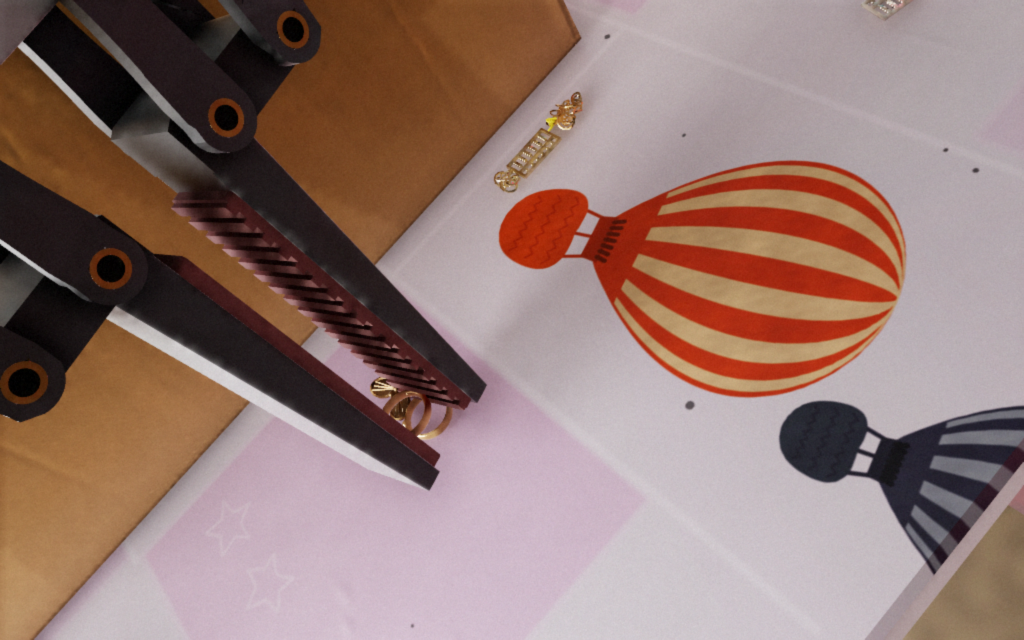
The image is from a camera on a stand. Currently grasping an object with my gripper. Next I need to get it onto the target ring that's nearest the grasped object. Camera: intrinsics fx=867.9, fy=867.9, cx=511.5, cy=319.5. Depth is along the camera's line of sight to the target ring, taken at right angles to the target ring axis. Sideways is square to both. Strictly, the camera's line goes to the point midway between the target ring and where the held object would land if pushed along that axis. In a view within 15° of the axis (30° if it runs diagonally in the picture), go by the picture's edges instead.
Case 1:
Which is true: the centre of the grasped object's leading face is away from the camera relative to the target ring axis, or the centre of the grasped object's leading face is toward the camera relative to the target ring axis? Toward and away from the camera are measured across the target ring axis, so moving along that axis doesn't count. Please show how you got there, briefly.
Leading end at [408, 416], target ring at [424, 413]
Gap along the axis ≈ 11.0 mm
Pushed straight on, it lands at [432, 435]
Its miss has a component of 19.7 px toward the camera
Scale that way ≈ 3.31 px/mm
Offset = 19.7 / 3.31 = 6.0 mm
=> Toward
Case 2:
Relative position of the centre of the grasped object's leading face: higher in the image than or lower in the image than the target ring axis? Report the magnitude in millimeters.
Lower, 2.8 mm
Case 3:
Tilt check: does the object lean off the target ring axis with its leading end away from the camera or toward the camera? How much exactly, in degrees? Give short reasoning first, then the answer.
If it were straight, the object would be seen about 40° from end-on
It's seen about 43° from end-on
Its tail end leans 43 - 40 = 3° away from the camera, so its leading end points toward the camera
=> Toward, 3°
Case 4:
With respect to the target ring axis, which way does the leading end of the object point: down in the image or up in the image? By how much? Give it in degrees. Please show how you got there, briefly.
Leading end at [408, 416]
10 mm back along its center line: [385, 395]
If it were straight, that would be at [384, 397]
The difference has a component of 2.5 px up in the image
At about 4.74 px/mm, that's 2.5 / 4.74 = 0.5 mm
Its tail end leans asin(0.5 / 10) = 3° that way, so its leading end points down in the image
=> Down, 3°
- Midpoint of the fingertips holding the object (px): [416, 419]
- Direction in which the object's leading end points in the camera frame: [0.41, 0.54, 0.74]
